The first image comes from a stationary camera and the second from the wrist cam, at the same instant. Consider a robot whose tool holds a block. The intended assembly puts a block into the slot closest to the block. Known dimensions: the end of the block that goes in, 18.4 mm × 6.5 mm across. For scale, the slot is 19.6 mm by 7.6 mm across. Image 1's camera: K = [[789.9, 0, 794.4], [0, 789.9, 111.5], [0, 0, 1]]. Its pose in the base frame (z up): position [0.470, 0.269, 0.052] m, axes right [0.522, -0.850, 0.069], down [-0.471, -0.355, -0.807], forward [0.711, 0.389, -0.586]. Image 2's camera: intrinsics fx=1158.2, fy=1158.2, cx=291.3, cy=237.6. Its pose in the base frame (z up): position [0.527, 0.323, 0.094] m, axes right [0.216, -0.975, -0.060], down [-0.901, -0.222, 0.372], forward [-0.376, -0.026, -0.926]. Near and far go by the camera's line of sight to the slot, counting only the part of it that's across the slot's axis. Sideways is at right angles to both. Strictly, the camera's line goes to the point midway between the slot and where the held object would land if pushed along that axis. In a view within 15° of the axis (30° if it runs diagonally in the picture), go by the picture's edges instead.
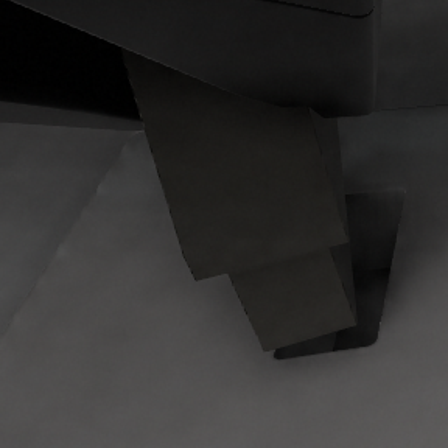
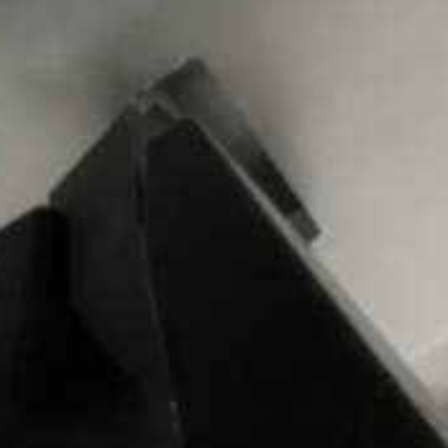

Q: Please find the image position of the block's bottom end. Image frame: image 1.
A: [308, 263]
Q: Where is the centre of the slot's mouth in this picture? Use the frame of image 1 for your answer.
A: [346, 263]
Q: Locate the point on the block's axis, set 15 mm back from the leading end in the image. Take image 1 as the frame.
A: [254, 120]
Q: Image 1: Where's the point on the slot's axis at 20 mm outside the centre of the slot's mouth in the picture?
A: [276, 79]
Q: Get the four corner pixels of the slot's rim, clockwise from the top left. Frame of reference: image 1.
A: [322, 196], [405, 187], [375, 343], [271, 359]
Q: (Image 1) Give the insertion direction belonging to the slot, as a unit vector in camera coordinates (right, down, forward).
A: [-0.07, 0.81, 0.59]
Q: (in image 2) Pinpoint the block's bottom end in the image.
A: [210, 199]
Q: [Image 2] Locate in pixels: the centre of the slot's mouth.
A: [226, 168]
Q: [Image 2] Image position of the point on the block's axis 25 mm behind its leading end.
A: [154, 310]
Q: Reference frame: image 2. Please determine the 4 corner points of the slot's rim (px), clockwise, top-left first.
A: [127, 101], [197, 54], [322, 233], [253, 274]
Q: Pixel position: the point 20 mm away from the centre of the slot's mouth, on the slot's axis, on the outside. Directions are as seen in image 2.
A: [195, 255]
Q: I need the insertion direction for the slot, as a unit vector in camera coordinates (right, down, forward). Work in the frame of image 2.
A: [0.06, -0.37, 0.93]
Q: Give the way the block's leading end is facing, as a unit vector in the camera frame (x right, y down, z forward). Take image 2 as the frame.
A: [0.09, -0.33, 0.94]
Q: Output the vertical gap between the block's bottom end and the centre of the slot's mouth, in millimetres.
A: 1.8 mm
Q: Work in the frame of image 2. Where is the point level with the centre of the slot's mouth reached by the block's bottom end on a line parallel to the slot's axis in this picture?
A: [213, 192]
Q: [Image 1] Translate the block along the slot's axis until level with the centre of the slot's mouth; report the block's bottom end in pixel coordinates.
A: [314, 277]
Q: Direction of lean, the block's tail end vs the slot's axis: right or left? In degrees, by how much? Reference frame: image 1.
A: Right, 1°
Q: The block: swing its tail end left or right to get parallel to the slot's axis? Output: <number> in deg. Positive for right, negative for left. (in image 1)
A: -1
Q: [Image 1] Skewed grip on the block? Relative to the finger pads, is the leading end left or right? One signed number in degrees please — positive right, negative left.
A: 0
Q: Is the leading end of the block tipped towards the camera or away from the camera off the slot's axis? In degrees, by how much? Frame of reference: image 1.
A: Towards, 3°
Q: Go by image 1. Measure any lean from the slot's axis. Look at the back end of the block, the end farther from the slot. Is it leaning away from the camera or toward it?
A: Away
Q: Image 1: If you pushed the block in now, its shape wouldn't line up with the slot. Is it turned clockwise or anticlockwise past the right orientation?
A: It's turned anticlockwise past it.
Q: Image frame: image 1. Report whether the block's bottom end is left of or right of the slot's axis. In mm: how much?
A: Left, 2.6 mm
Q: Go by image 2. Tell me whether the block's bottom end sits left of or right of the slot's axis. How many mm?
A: Left, 0.4 mm
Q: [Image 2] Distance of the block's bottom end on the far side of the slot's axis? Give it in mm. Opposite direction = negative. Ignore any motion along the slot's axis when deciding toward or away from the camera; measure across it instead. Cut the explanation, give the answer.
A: 2.6
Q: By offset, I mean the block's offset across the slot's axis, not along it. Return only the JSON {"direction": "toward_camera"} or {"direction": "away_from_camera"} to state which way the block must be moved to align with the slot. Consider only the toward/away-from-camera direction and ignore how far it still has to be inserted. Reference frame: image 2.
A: {"direction": "toward_camera"}
